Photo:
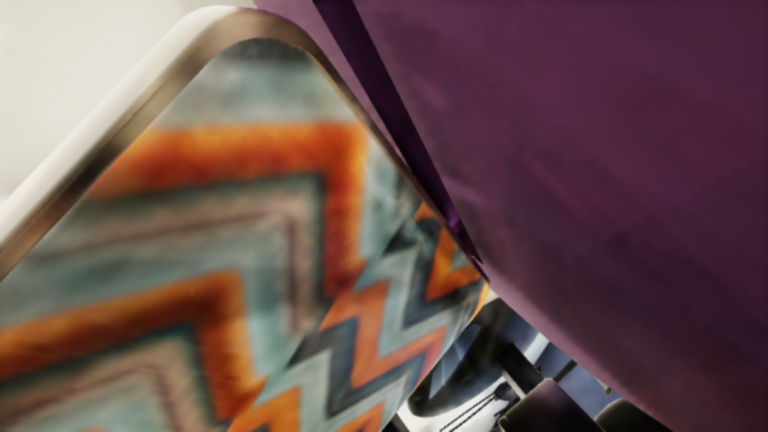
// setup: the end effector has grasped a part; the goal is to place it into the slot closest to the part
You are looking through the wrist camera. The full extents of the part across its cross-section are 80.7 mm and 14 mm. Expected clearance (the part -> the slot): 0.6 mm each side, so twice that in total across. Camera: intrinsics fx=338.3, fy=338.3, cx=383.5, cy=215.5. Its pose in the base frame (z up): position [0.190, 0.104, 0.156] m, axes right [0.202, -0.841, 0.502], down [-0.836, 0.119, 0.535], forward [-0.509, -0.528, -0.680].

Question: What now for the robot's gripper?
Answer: Swing the part's rear end 8° toward the top of the picture and 2° away from the viewer, pivoting on its leading end. Shift the part 7.1 mm toward the top of the picture and 3.4 mm away from the viewer. Then guide it straight in.

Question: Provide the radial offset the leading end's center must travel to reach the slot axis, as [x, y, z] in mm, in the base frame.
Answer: [1.9, 1.8, -7.4]

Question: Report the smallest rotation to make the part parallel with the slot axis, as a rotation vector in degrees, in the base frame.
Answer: [-5, -5, -4]

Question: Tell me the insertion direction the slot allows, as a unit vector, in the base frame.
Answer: [0.68, -0.73, 0.00]

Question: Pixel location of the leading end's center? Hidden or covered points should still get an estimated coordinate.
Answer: (417, 195)

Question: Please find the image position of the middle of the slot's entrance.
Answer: (411, 150)

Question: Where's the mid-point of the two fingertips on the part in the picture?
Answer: (201, 382)

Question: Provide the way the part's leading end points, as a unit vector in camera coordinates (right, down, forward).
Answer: [0.65, -0.76, 0.07]

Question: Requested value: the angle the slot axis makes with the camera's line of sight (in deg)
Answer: 77°

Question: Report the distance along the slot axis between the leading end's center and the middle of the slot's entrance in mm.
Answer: 5.3 mm

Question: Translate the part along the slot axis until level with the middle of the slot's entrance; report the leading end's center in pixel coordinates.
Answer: (439, 176)
